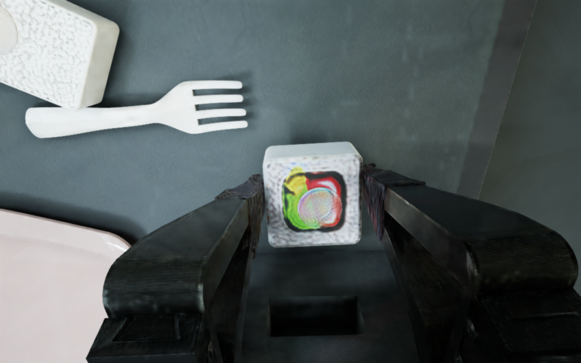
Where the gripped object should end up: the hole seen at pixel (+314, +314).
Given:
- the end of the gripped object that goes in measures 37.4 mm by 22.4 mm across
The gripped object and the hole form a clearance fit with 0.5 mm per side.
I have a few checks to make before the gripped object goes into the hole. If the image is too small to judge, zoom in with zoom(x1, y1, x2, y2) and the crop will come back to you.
zoom(190, 100, 450, 360)
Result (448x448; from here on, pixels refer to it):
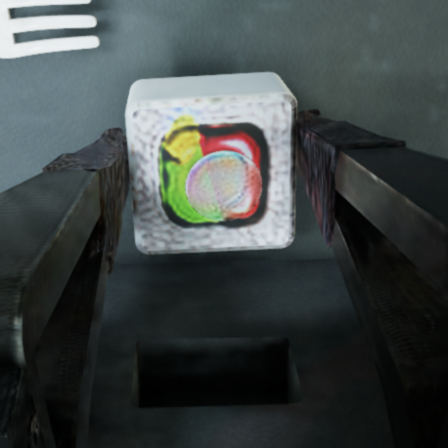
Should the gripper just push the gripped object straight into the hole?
No. Tilt the gripped object's rear end 2.8 deg nearer to the camera, pivoting on its leading end. Shift the gripped object 18.2 mm nearer to the camera. Then slide it straight in.
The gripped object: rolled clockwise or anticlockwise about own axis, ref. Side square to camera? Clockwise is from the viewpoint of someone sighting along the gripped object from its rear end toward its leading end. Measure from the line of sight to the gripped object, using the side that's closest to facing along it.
Anticlockwise
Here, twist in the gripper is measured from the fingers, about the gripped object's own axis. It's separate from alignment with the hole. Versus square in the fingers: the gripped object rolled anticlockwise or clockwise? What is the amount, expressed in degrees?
0.8 deg anticlockwise
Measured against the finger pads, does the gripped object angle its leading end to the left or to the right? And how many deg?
0.6 deg left
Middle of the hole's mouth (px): [214, 369]
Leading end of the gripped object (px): [212, 234]
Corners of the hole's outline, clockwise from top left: [136, 339], [288, 336], [305, 404], [130, 408]
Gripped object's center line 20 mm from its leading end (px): [210, 158]
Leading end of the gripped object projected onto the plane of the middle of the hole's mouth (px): [213, 322]
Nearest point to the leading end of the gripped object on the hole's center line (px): [213, 274]
